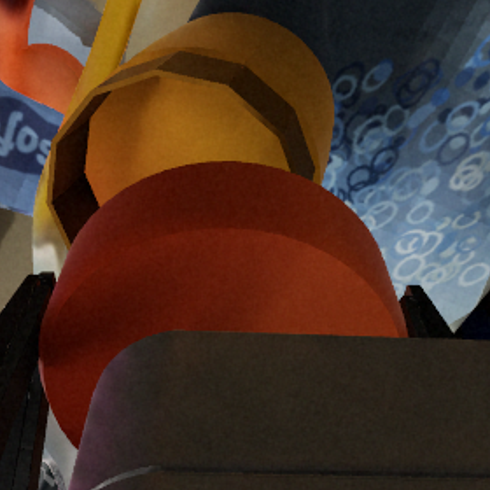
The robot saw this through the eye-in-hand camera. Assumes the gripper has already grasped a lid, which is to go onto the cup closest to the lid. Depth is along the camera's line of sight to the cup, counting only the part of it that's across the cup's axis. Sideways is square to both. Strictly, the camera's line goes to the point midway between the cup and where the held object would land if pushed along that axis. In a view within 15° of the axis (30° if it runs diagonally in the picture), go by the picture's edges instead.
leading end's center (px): (226, 305)
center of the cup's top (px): (172, 201)
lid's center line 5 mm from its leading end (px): (225, 320)
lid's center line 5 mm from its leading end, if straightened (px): (221, 318)
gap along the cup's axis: 0.0186 m

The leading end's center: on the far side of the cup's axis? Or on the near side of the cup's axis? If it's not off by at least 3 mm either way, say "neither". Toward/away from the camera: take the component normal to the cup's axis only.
far side

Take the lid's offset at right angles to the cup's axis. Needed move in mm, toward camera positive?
6.5 mm

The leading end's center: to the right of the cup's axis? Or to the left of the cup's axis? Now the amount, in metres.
right, 0.0215 m
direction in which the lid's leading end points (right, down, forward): [-0.03, -0.41, 0.91]

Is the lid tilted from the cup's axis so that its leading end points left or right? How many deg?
left, 12.3 deg

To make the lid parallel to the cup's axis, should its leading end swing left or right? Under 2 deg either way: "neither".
right
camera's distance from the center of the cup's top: 17.2 cm
